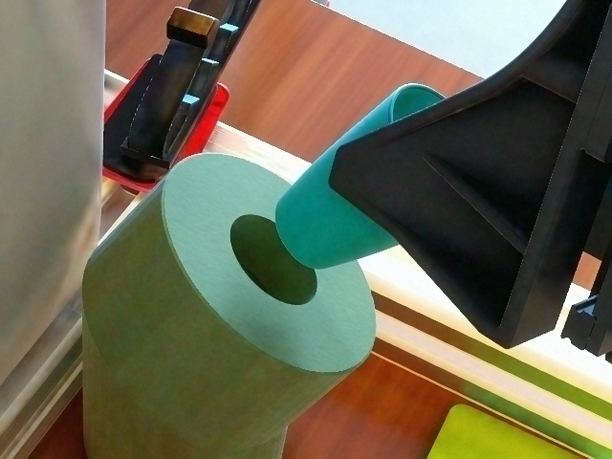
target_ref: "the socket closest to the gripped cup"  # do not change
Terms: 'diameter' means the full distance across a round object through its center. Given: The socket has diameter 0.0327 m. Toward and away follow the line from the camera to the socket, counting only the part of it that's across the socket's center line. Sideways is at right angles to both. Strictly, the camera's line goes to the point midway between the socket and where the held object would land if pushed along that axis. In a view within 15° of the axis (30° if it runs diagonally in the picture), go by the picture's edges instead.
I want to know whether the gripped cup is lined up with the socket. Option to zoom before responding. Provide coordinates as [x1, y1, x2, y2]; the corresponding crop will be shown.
[210, 160, 420, 370]
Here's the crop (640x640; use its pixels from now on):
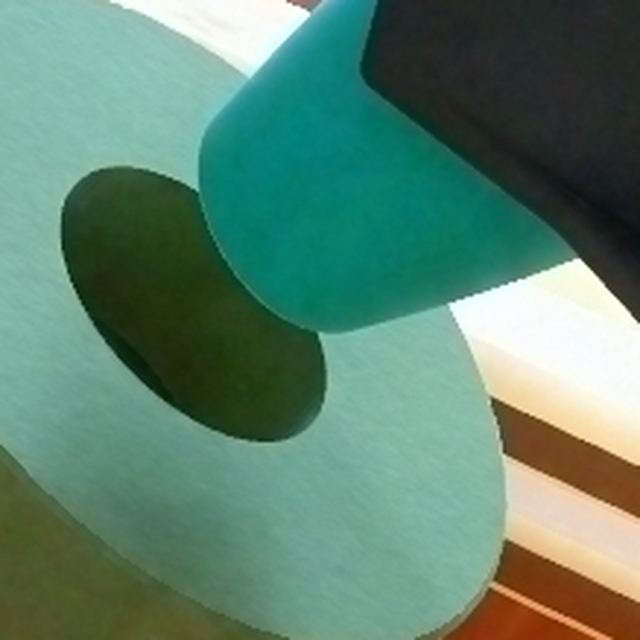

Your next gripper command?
Swing the gripped cup's back end 9 degrees toward the top of the picture and 6 degrees away from the viewer, pivoting on its leading end. Move the gripped cup 0.5 mm toward the viewer. Then guide it straight in.
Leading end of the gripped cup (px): (287, 220)
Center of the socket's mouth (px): (195, 302)
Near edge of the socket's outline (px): (126, 366)
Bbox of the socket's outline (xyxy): [60, 166, 325, 442]
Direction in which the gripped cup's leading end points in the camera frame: [-0.68, 0.42, 0.60]
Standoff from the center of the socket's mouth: 13.7 mm
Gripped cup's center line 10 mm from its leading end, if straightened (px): (354, 158)
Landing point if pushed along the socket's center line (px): (199, 302)
